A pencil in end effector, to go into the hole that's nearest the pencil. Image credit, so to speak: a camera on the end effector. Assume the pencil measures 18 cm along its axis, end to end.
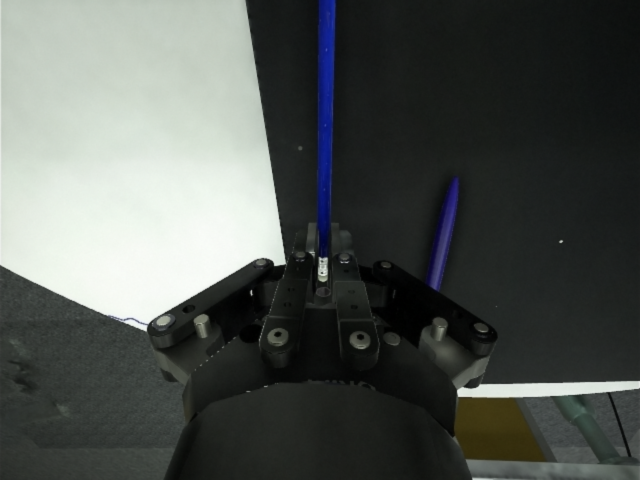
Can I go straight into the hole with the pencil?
Not yet. Swing the pencil's back end 7° toward the camera, pivoting on its leading end. Shift the pencil 3 mm away from the camera. Then slide it straight in.
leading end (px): [322, 280]
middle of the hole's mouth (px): [323, 291]
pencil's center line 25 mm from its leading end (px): [323, 243]
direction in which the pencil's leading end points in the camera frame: [-0.01, 0.91, 0.41]
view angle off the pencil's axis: 59°
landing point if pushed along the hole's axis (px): [323, 295]
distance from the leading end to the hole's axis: 3 mm
